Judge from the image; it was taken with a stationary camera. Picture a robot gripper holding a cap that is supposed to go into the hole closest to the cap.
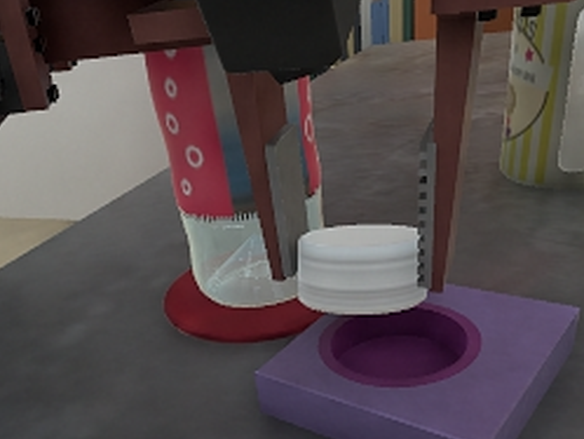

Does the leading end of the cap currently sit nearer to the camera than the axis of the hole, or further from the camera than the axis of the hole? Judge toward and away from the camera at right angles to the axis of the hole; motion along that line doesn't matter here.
further
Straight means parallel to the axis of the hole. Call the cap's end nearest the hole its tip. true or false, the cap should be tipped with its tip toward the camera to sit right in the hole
false
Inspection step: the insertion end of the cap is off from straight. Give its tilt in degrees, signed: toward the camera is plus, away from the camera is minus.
12°
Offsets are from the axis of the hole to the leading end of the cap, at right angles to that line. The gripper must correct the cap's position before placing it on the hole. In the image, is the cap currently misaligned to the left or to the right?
To the left
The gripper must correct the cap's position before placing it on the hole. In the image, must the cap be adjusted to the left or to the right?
To the right
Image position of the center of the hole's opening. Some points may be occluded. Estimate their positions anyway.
(397, 340)
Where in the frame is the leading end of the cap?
(361, 296)
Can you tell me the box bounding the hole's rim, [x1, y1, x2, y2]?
[330, 307, 468, 379]
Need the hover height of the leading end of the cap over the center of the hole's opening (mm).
12.1
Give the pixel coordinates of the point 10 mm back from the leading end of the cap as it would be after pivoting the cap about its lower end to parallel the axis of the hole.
(360, 267)
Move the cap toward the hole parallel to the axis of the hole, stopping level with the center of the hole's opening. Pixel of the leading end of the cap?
(363, 329)
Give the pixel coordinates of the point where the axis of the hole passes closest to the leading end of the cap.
(396, 306)
